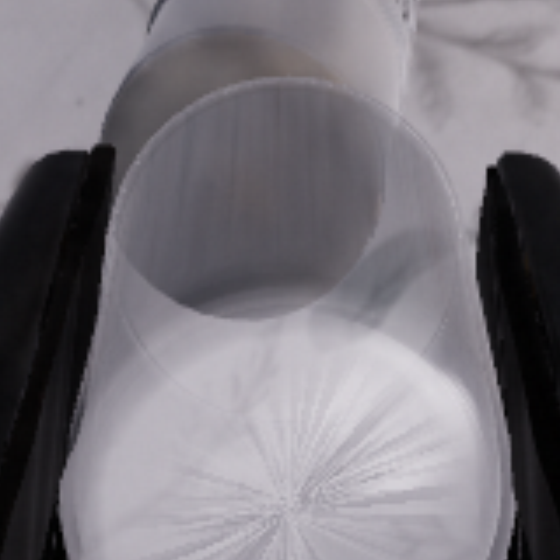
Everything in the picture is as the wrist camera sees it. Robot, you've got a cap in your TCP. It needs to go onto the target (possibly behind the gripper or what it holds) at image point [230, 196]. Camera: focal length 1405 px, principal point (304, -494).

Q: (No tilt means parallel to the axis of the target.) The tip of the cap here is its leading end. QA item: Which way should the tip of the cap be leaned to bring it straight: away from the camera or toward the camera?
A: The tip should be leaned 3° toward the camera.
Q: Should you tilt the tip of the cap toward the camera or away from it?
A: toward
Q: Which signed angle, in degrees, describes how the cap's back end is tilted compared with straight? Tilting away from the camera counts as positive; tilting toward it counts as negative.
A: -3°
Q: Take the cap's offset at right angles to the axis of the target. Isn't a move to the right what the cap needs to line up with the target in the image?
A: No
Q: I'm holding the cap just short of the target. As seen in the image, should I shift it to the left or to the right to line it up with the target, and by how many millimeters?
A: To the left, 5.2 mm
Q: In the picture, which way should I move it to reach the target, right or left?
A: left
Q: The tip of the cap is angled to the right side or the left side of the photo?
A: It is angled to the left side.
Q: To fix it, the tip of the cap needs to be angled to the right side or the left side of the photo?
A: It needs to be angled to the right side.
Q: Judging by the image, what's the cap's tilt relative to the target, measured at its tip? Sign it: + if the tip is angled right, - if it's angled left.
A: -8°
